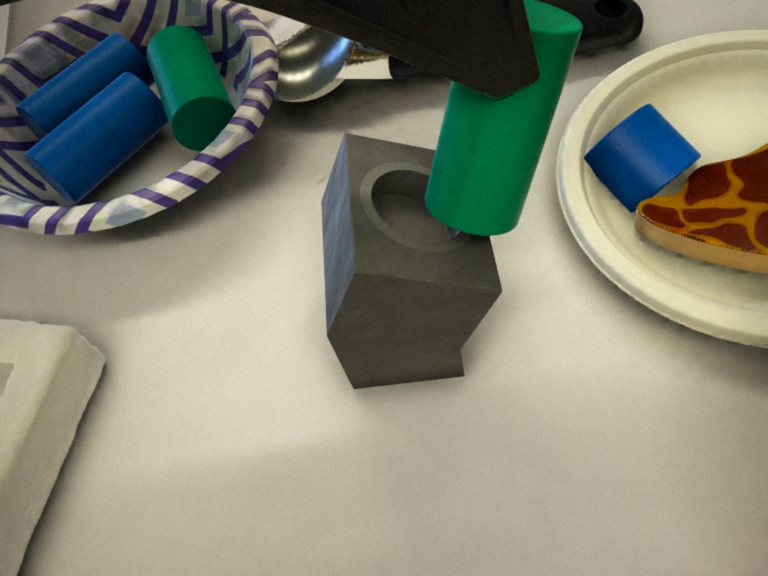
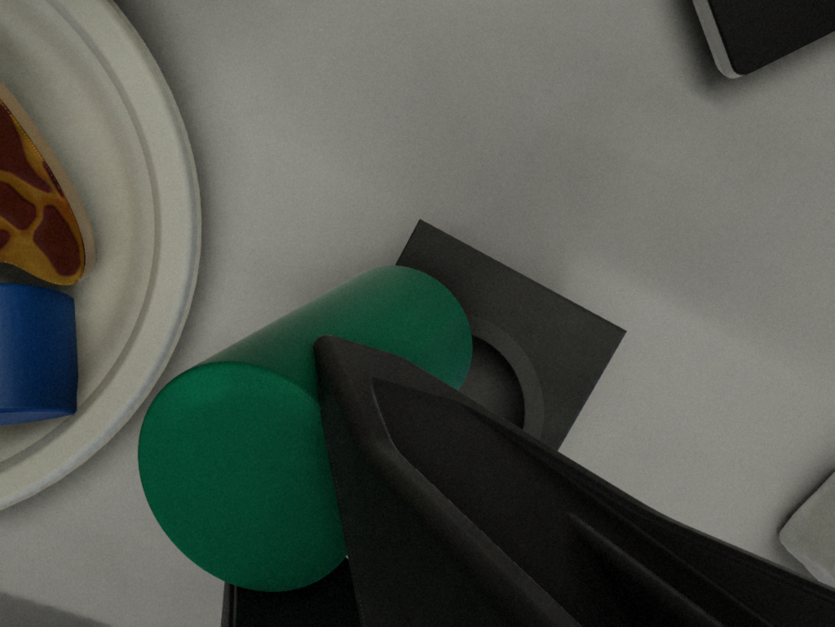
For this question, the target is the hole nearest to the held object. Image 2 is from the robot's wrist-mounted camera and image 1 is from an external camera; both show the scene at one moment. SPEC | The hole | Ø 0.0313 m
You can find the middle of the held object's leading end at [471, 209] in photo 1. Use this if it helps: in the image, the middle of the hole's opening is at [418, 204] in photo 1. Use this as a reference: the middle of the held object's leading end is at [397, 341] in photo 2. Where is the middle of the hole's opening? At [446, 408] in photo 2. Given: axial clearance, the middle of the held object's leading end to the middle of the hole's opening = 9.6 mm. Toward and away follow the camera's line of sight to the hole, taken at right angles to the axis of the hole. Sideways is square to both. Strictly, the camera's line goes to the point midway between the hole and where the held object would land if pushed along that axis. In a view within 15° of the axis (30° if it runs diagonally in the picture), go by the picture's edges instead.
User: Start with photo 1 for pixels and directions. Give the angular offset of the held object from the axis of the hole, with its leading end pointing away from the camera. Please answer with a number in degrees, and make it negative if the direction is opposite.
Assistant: -9.7

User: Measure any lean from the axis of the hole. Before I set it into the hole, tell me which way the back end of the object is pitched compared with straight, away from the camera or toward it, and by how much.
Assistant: Away from the camera by 9.7°

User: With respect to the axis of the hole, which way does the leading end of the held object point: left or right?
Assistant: Right

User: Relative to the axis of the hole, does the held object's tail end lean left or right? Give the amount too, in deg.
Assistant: Left, 12.3°

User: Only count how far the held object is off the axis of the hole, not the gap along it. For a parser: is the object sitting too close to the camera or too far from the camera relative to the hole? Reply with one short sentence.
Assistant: It is too close to the camera.
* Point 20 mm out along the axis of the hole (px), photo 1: [441, 158]
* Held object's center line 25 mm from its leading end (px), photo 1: [492, 134]
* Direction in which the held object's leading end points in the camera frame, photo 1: [-0.16, 0.78, 0.60]
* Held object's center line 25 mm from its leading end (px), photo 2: [349, 385]
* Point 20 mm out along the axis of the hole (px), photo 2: [419, 420]
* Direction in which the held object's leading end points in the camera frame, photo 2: [0.28, -0.25, 0.93]
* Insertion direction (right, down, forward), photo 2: [0.27, 0.02, 0.96]
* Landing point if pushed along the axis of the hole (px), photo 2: [411, 340]
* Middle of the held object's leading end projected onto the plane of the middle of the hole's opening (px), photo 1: [459, 230]

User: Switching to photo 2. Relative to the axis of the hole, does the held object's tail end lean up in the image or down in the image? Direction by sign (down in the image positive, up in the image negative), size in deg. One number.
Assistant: 15.0

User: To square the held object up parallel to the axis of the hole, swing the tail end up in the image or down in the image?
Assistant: Up
